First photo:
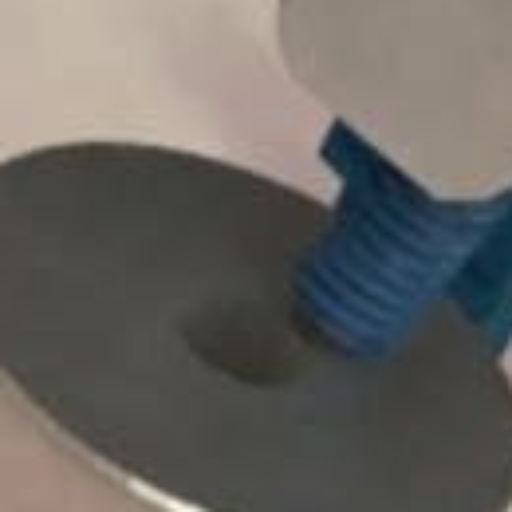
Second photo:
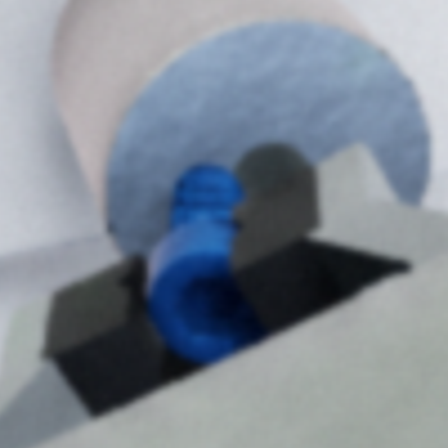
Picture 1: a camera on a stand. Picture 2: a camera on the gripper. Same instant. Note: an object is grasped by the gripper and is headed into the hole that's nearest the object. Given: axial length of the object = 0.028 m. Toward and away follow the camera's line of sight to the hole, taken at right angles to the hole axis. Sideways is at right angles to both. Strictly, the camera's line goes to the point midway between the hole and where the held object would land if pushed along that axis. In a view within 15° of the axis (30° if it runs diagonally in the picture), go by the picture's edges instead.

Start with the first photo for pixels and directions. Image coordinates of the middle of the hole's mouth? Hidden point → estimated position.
(241, 339)
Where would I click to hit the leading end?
(338, 313)
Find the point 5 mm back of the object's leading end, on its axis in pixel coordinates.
(385, 255)
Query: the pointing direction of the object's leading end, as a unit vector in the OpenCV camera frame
[-0.61, 0.72, 0.32]
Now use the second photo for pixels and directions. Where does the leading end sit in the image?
(208, 196)
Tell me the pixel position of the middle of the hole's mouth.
(271, 178)
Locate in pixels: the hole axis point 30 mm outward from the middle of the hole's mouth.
(352, 304)
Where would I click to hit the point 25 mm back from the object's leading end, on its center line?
(211, 297)
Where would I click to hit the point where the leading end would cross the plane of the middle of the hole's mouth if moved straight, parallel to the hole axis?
(206, 191)
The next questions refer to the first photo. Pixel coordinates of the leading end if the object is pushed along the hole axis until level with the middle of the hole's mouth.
(331, 326)
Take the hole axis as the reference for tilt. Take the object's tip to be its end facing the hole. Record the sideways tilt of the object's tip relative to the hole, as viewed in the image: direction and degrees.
Left, 10°
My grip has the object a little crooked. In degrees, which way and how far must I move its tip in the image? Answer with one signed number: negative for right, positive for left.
-10°
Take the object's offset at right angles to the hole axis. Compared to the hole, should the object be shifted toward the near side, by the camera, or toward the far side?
Toward the near side, 6.1 mm.
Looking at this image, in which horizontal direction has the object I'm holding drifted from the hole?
To the right.
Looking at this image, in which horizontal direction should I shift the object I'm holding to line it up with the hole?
To the left.
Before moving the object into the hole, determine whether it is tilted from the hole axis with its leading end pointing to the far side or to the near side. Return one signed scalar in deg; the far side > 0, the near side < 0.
-8
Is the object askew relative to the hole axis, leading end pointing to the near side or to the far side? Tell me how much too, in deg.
Near side, 8°
